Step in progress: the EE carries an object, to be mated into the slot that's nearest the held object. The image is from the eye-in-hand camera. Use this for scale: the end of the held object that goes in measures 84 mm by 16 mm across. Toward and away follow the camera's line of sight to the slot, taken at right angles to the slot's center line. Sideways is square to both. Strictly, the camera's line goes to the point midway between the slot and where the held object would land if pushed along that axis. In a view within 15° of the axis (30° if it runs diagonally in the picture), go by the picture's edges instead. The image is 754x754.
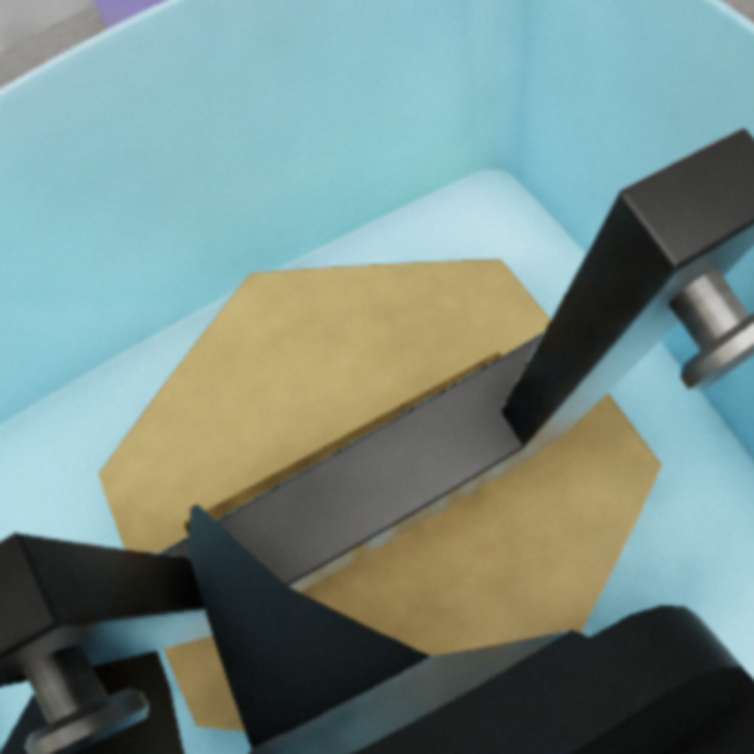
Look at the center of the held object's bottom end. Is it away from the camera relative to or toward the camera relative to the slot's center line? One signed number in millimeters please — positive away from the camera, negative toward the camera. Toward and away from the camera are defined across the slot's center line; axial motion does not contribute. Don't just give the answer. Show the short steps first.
Lower end at (376, 506), slot at (363, 471)
Gap along the axis ≈ 10.7 mm
Pushed straight in, it lands at (382, 520)
Its miss has a component of 52.6 px toward the camera
Scale that way ≈ 4.0 px/mm
Offset = 52.6 / 4.0 = 13.2 mm
=> -13.2
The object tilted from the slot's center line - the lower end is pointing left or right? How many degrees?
0°
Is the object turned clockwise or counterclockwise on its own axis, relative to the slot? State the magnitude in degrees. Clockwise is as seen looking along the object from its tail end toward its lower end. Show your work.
Across its lower end, its midline runs from (210, 600) to (538, 409)
Matched to the slot, that would run from (208, 597) to (540, 412)
So it's rolled about 1° counterclockwise
=> 1° counterclockwise
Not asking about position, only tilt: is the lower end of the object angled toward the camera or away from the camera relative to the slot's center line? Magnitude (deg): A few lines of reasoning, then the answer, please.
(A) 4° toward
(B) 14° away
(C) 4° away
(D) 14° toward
Lower end at (376, 506)
50 mm back along its center line: (364, 471)
If it were straight, that would be at (333, 402)
The difference has a component of 70.9 px toward the camera
At about 6.04 px/mm, that's 70.9 / 6.04 = 11.7 mm
Its tail end leans asin(11.7 / 50) = 14° that way, so its lower end points away from the camera
=> B
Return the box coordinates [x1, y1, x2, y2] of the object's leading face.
[193, 380, 558, 632]
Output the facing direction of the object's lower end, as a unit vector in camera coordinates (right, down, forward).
[0.06, 0.23, 0.97]
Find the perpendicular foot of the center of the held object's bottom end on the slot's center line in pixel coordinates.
(356, 454)
